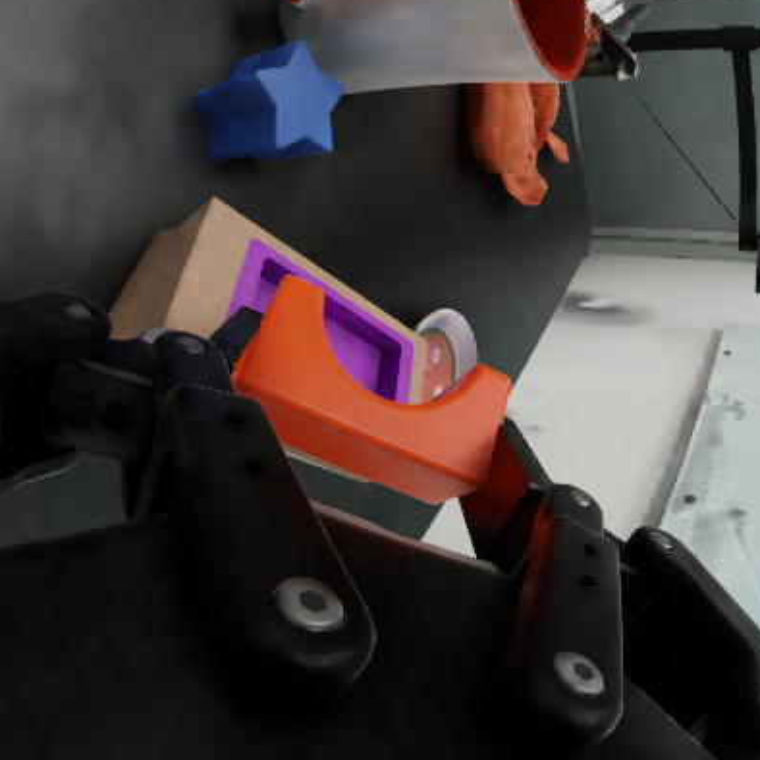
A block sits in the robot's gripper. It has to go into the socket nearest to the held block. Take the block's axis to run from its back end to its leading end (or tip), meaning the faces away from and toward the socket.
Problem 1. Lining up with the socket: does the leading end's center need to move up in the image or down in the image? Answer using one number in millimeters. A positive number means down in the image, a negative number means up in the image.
-21.3
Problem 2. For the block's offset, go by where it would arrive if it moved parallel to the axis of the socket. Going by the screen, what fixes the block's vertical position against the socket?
Bring it higher
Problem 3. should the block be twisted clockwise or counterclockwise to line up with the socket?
counterclockwise
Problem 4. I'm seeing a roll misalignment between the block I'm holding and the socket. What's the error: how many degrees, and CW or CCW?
10° CW
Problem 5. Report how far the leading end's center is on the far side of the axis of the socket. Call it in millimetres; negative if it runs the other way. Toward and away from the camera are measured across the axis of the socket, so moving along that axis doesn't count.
-27.8
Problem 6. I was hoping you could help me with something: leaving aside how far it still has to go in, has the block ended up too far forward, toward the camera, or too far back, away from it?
forward
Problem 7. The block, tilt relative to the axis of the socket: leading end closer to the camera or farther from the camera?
Farther
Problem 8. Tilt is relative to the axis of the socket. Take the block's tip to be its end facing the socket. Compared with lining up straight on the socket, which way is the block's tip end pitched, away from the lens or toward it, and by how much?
Away from the lens, 24°
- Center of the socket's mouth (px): (331, 346)
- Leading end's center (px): (350, 415)
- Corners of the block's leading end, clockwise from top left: (267, 323), (462, 412), (435, 507), (223, 417)
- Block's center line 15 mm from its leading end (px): (367, 398)
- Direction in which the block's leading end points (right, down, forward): [-0.32, 0.39, 0.86]
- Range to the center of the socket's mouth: 19.0 cm
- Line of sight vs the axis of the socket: 45°
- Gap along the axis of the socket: 26.1 mm
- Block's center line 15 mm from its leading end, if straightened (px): (391, 405)
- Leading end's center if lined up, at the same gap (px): (388, 323)
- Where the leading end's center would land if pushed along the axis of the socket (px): (290, 430)
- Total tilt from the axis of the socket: 28°
